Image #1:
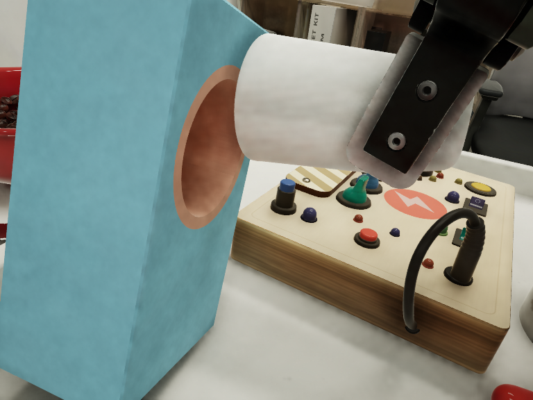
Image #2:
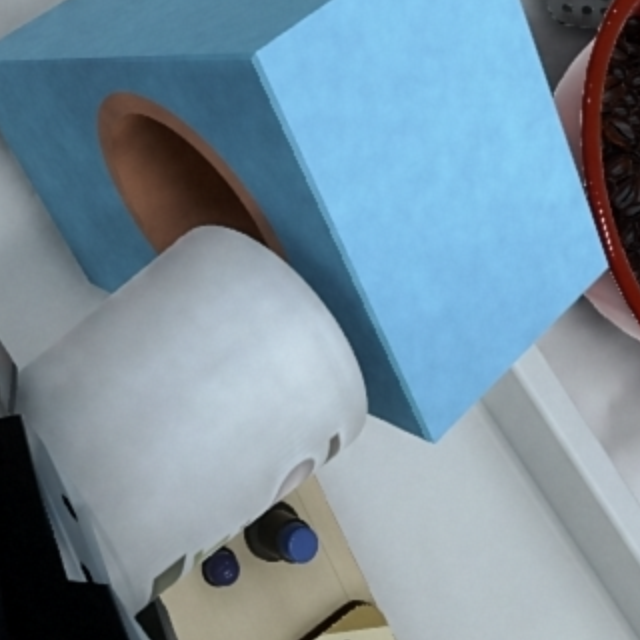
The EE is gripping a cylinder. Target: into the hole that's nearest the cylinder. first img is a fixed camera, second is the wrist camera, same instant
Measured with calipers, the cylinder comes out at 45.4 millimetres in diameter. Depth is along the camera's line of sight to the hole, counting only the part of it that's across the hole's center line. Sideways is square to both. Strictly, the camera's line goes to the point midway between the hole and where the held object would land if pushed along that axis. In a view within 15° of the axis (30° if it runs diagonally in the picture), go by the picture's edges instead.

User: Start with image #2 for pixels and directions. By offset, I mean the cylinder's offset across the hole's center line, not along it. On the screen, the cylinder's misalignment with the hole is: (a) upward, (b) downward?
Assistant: (b) downward

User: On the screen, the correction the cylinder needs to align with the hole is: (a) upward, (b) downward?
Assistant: (a) upward

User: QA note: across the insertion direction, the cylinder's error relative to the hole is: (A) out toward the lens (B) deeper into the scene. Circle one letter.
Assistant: A

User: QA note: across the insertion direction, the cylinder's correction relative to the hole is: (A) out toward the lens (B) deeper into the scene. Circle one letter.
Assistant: B

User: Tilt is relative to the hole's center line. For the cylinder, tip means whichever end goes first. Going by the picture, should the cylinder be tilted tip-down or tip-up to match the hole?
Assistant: tip-up

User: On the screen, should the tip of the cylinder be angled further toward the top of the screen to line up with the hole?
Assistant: Yes

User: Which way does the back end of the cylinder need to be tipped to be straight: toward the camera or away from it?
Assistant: The back end needs to be tipped away from the camera.

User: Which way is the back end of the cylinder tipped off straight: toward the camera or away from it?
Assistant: The back end is tipped toward the camera.
